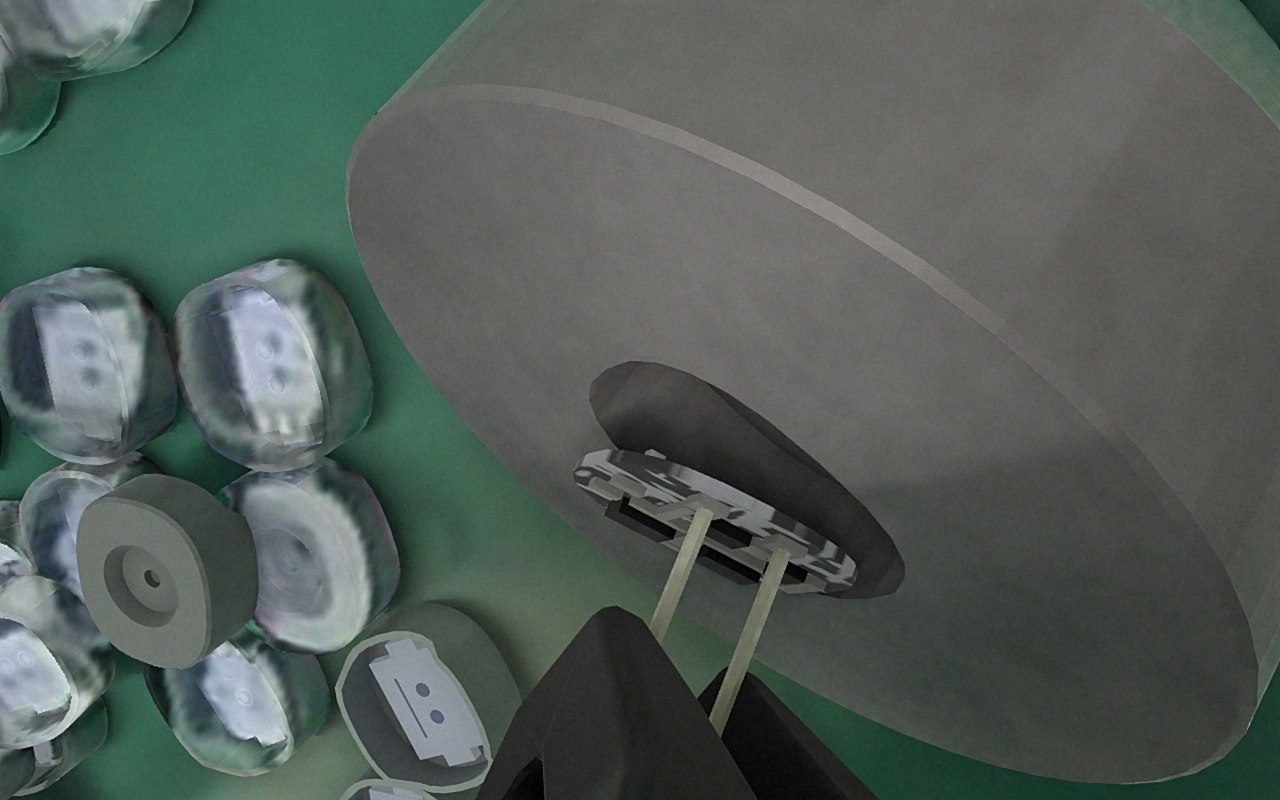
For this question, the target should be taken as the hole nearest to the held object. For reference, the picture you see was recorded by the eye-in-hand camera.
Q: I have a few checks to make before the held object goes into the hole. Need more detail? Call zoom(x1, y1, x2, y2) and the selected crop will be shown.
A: zoom(520, 140, 1180, 800)
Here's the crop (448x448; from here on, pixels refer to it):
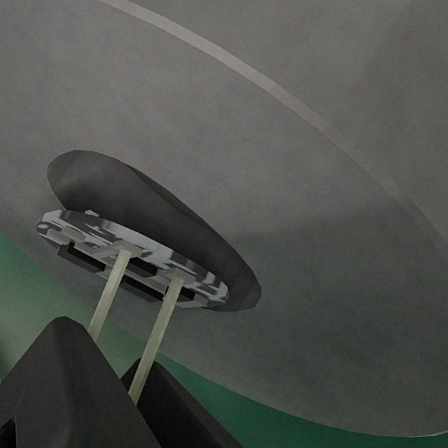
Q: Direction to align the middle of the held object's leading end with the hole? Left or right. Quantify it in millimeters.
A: 0 mm
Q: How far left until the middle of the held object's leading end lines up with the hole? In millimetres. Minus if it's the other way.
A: 0
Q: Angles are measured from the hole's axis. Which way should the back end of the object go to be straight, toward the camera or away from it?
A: Toward the camera, by 5.0°.
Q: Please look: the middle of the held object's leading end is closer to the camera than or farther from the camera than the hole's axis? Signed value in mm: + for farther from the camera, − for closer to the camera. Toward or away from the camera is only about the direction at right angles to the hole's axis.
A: 2
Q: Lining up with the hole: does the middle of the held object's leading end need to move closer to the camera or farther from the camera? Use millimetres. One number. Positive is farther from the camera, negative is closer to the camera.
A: -2
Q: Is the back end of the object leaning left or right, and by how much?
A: Right, 12.4°
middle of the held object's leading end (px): (136, 247)
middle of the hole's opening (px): (149, 235)
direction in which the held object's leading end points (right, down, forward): [0.38, -0.87, 0.31]
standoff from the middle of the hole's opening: 2 mm
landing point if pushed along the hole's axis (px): (143, 237)
